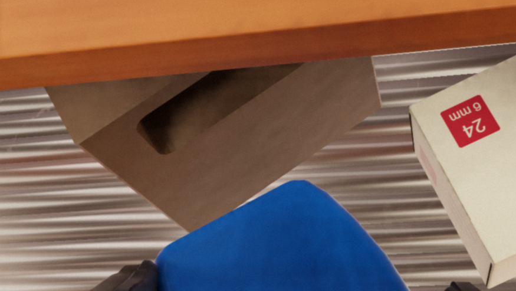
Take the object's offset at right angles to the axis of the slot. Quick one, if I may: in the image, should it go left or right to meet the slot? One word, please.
right
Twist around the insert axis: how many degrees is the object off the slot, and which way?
13°, clockwise
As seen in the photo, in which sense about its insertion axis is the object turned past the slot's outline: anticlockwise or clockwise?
clockwise
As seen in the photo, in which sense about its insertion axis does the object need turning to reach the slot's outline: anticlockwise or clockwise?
anticlockwise
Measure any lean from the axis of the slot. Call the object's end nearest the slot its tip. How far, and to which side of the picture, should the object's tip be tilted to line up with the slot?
2° to the left
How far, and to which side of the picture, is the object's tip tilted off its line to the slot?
2° to the right
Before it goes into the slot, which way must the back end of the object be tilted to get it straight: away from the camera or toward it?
The back end must be tilted 2° away from the camera.
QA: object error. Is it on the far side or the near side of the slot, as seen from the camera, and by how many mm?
Near side, 6.9 mm
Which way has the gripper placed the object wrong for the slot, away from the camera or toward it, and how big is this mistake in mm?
Toward the camera, 6.9 mm.
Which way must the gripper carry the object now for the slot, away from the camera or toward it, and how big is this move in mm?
Away from the camera, 6.9 mm.
